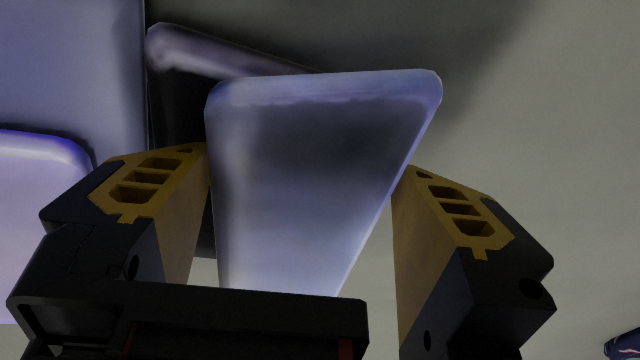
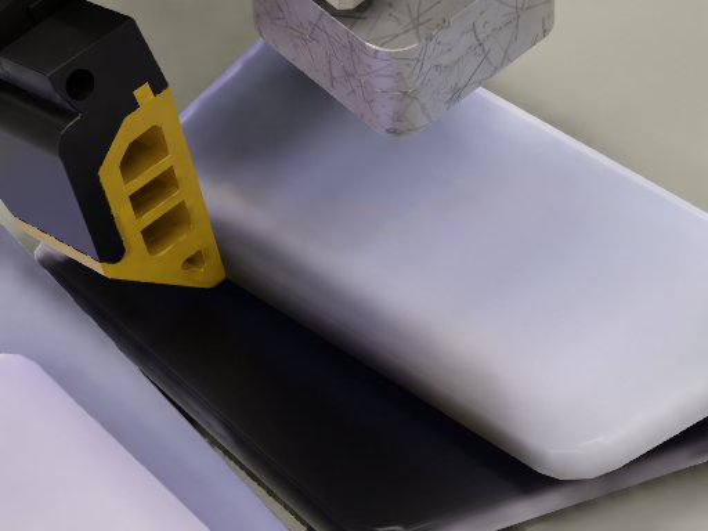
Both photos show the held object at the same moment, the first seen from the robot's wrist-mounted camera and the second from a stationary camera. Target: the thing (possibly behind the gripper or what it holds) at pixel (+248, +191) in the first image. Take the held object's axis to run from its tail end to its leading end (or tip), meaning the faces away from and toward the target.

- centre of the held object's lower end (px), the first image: [288, 217]
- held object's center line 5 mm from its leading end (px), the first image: [287, 226]
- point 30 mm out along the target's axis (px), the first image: [252, 251]
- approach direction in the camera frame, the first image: [-0.14, -0.79, 0.59]
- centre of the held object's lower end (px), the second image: [424, 245]
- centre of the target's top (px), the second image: [353, 320]
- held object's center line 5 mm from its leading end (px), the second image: [418, 226]
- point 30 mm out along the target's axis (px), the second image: [335, 196]
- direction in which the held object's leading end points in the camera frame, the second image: [0.28, 0.75, 0.61]
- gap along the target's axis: 11.8 mm
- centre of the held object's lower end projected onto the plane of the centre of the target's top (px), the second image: [430, 292]
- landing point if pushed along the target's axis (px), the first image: [285, 195]
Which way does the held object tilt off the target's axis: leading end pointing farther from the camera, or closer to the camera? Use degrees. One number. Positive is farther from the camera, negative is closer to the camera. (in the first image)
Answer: 3
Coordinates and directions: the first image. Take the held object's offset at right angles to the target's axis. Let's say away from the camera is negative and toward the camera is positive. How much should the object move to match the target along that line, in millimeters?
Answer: +6.0 mm
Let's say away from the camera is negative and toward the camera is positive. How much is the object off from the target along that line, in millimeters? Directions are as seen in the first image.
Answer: -6.0 mm
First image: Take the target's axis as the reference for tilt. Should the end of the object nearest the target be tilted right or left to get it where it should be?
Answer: left
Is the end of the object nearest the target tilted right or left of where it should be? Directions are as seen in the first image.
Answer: right
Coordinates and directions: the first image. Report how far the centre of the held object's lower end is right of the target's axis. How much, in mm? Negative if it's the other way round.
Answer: 16.3
